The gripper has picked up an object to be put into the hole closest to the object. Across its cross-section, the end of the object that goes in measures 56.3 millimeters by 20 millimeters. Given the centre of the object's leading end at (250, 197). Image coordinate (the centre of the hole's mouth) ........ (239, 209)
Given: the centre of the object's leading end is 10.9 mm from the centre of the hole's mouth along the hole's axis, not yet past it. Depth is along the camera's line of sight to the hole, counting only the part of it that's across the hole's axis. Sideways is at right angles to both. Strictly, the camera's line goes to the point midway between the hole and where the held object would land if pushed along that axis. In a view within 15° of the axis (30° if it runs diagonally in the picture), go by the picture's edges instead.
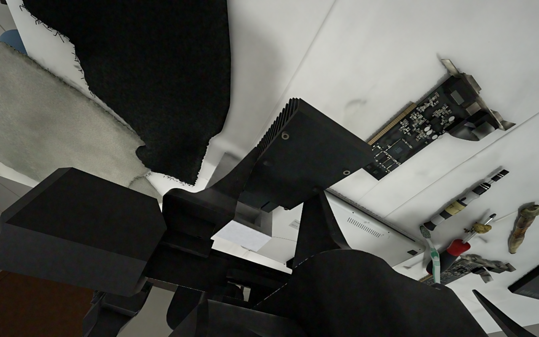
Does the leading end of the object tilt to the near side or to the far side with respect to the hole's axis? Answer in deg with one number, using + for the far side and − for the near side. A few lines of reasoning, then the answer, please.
Leading end at (250, 197)
50 mm back along its center line: (270, 177)
If it were straight, that would be at (272, 168)
The difference has a component of 6.9 px to the near side
At about 0.47 px/mm, that's 6.9 / 0.47 = 14.7 mm
Its back end leans asin(14.7 / 50) = 17° that way, so its leading end points to the far side
Final answer: 17
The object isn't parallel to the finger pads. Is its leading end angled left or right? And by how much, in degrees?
0°
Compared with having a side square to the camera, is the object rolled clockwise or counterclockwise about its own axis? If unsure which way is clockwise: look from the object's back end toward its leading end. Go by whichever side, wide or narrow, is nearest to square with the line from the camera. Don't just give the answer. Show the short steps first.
Across its leading end, its midline runs from (228, 187) to (269, 205)
Square to the camera, that would run from (234, 180) to (266, 214)
So it's rolled about 26° counterclockwise
Final answer: counterclockwise
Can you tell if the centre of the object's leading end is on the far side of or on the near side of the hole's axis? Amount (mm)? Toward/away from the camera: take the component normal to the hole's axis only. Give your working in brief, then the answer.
Leading end at (250, 197), hole at (239, 209)
Gap along the axis ≈ 10.9 mm
Pushed straight in, it lands at (245, 202)
Its miss has a component of 9.5 px to the far side
Scale that way ≈ 0.59 px/mm
Offset = 9.5 / 0.59 = 16.1 mm
Final answer: 16.1 mm to the far side
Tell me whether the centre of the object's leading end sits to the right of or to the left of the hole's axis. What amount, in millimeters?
0.3 mm right
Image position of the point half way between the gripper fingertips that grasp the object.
(283, 166)
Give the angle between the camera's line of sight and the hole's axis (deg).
45
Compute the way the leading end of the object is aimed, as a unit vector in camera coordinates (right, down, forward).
[-0.48, 0.51, 0.71]
